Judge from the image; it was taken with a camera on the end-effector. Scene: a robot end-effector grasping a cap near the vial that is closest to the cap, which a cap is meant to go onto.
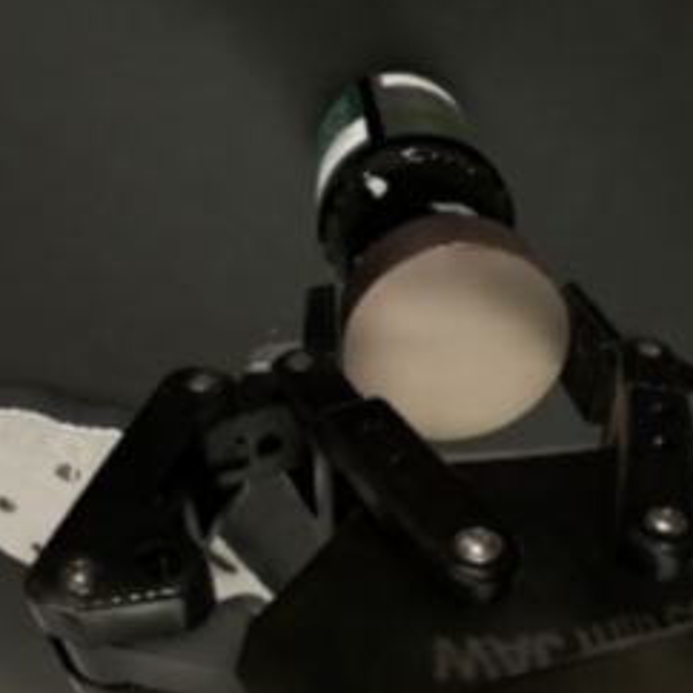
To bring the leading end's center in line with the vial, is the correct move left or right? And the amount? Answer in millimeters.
Left, 1.6 mm
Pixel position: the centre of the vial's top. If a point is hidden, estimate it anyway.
(430, 278)
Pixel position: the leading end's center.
(446, 312)
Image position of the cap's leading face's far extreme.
(467, 393)
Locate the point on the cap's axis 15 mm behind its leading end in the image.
(456, 345)
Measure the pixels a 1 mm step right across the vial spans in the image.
3.5
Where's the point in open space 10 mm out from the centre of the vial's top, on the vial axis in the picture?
(436, 298)
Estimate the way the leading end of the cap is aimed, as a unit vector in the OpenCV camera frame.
[-0.03, -0.50, 0.86]
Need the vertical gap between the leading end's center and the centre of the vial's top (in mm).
21.6 mm
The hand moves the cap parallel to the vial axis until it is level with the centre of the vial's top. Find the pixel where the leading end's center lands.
(433, 268)
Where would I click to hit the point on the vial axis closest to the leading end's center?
(443, 324)
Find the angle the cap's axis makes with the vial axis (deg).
5°
